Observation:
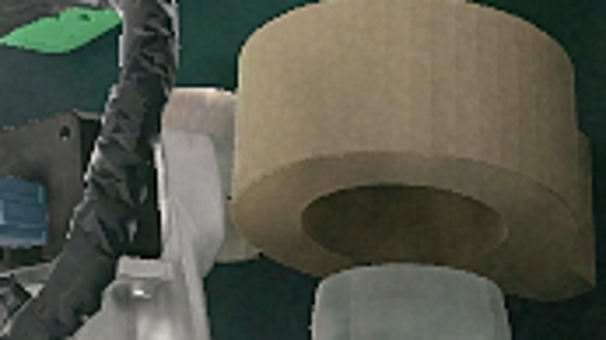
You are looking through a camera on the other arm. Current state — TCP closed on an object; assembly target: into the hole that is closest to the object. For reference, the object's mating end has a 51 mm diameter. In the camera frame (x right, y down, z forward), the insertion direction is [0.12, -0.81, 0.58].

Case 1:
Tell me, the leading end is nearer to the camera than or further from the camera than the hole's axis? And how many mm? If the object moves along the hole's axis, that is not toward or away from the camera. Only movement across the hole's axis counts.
Hard to tell from this view: somewhere between 6.0 mm nearer and 4.0 mm further. I'd look again from closer, or from another side.

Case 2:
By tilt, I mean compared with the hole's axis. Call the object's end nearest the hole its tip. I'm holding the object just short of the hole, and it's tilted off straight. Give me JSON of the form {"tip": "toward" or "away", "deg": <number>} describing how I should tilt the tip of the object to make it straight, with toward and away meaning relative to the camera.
{"tip": "away", "deg": 4}

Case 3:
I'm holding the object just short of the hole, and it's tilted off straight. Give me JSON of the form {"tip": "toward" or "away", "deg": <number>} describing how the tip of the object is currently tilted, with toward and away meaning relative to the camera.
{"tip": "toward", "deg": 4}

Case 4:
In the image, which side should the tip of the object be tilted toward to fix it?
Right

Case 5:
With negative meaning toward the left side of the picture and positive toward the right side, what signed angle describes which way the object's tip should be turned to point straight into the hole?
+2°

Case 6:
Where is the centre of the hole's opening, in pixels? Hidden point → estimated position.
x=403, y=226

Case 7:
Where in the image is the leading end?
x=408, y=292

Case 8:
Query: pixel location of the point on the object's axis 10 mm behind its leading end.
x=409, y=332

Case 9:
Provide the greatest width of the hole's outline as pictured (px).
207 px

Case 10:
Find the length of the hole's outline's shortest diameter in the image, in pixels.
82 px

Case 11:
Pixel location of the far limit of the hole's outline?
x=402, y=266

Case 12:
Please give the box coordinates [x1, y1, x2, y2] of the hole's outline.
[300, 183, 507, 266]

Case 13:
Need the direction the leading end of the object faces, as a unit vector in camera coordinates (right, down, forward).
[0.07, -0.85, 0.52]

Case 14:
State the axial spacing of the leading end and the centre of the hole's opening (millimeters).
19.1 mm

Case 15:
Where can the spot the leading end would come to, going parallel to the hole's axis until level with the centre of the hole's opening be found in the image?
x=409, y=221

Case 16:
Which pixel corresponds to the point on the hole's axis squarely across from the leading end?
x=402, y=297
